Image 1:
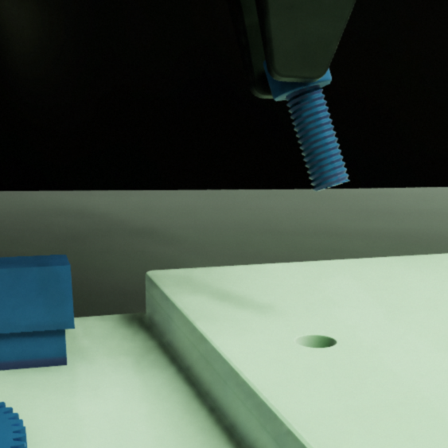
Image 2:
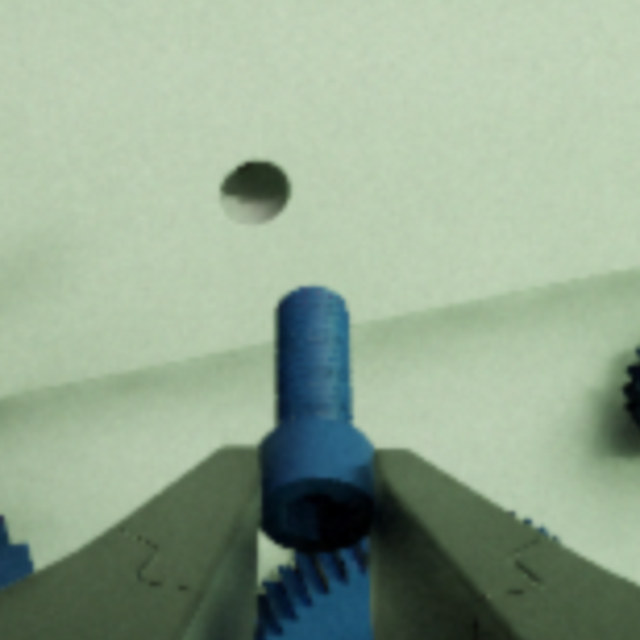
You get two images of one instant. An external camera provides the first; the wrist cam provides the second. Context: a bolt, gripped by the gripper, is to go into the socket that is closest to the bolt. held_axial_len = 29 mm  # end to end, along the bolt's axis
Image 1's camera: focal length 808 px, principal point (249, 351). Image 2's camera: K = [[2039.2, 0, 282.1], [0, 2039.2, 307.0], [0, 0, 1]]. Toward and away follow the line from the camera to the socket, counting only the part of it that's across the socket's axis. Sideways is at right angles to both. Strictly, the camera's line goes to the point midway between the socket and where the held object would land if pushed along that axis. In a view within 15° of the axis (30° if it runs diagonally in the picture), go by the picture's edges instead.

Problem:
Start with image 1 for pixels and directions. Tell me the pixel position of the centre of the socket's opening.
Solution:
(315, 340)
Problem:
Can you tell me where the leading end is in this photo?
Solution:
(331, 186)
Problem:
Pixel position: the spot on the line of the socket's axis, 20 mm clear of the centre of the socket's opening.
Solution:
(320, 252)
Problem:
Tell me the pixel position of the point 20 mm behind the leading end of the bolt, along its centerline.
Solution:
(304, 92)
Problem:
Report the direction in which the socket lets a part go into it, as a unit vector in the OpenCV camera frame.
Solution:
[-0.02, 0.94, 0.33]
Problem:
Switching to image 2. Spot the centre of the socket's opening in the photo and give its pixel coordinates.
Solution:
(254, 194)
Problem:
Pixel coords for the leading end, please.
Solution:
(312, 311)
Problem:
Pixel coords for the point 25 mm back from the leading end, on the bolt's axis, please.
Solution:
(317, 489)
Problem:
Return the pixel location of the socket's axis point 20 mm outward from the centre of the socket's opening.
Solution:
(297, 271)
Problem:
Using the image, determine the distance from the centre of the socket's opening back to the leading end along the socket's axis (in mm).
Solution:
33.5 mm
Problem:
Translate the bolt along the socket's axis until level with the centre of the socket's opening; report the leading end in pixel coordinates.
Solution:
(238, 177)
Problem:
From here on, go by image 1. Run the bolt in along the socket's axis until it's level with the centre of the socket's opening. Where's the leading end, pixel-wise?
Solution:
(323, 337)
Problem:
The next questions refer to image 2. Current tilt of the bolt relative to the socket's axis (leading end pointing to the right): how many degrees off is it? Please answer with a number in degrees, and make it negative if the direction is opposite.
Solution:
19
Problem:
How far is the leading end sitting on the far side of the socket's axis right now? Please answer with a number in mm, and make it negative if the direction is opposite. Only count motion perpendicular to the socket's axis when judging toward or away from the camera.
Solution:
-3.2
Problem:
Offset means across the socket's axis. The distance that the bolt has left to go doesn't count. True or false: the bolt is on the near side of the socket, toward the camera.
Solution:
True
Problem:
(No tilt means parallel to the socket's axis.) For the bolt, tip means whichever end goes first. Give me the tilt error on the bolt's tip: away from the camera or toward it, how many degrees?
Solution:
Toward the camera, 9°
